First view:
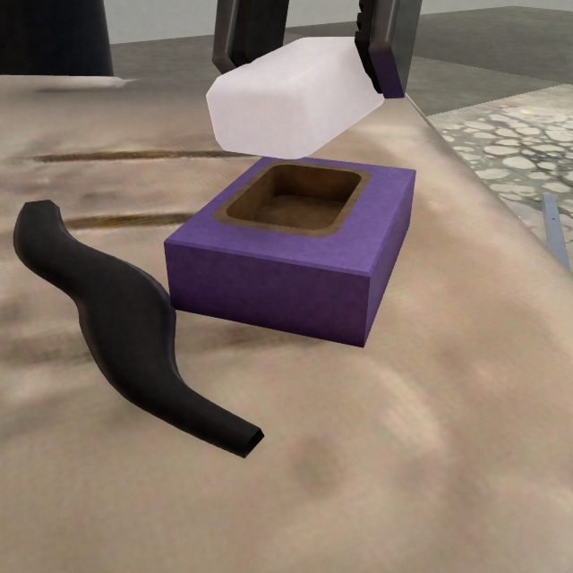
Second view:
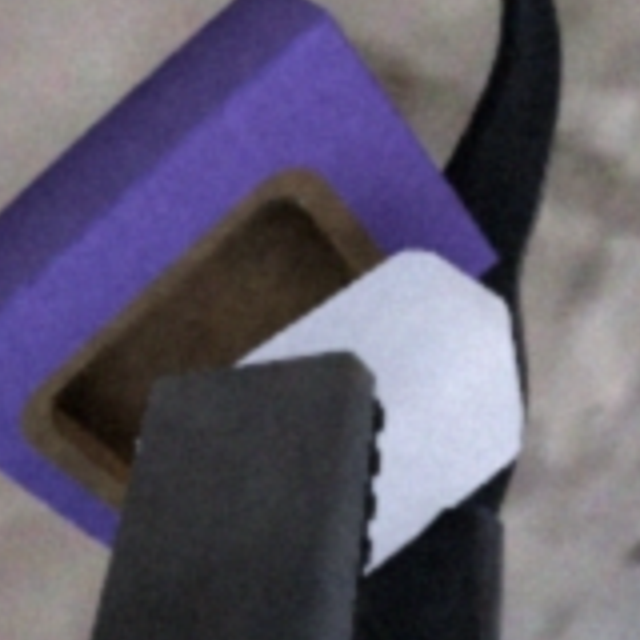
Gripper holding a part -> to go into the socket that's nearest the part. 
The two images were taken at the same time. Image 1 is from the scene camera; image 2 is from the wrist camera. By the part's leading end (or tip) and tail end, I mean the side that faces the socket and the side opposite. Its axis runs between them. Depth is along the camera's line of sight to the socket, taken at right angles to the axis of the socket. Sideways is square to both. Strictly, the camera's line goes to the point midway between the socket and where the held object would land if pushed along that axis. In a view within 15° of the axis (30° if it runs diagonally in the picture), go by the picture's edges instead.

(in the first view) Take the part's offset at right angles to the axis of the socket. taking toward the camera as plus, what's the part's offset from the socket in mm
+5.0 mm

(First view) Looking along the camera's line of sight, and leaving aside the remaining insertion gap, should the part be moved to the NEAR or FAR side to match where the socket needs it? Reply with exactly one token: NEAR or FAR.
FAR

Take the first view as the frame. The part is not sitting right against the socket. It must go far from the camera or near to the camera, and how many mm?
Far from the camera, by 5.0 mm.

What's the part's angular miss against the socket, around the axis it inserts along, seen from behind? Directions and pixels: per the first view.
17 degrees clockwise

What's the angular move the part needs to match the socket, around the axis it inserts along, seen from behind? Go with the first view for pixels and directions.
17 degrees counterclockwise

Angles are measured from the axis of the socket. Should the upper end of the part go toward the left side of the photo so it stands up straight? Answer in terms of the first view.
No

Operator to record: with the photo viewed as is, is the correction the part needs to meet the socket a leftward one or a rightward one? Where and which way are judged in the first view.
Leftward

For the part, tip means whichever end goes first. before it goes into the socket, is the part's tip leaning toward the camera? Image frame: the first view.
no

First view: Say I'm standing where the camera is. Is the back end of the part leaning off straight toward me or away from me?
Toward

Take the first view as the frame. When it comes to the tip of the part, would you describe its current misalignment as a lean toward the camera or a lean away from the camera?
Away
